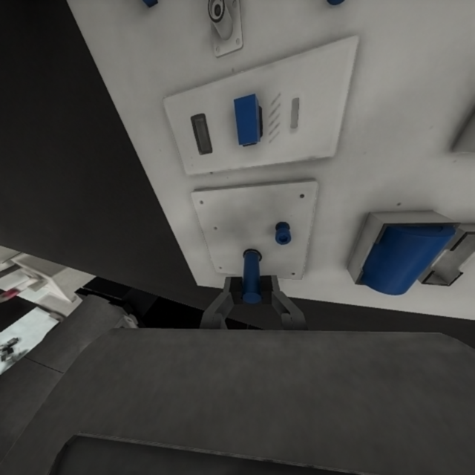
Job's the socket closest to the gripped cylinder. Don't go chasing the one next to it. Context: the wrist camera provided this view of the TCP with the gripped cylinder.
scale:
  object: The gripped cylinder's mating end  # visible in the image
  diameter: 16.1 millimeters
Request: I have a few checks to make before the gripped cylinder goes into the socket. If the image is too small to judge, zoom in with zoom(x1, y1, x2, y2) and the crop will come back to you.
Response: zoom(200, 220, 300, 320)
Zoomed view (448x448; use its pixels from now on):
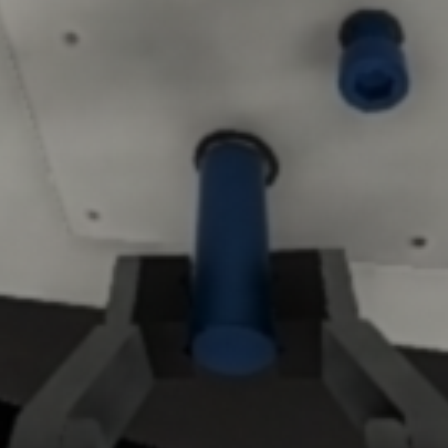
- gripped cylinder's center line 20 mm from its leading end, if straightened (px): (217, 225)
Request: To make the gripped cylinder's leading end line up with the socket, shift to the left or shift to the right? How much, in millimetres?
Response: 0.9 mm right
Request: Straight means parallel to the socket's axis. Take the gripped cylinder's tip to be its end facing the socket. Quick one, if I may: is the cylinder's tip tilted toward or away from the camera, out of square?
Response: Away
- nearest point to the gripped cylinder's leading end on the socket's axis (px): (233, 175)
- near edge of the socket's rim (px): (241, 139)
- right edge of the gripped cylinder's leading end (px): (263, 170)
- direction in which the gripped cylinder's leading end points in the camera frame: [0.08, -0.55, 0.83]
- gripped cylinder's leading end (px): (232, 166)
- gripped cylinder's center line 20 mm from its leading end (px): (232, 226)
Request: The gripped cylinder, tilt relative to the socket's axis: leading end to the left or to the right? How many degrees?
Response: 9 degrees left
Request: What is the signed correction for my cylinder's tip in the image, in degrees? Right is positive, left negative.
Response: 9°
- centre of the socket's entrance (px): (236, 164)
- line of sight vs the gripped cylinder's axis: 41 degrees
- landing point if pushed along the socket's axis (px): (234, 154)
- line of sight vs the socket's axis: 43 degrees
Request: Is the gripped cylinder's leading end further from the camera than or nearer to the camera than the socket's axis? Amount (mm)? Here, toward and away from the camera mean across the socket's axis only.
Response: 3.0 mm nearer
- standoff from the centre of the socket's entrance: 4.3 mm
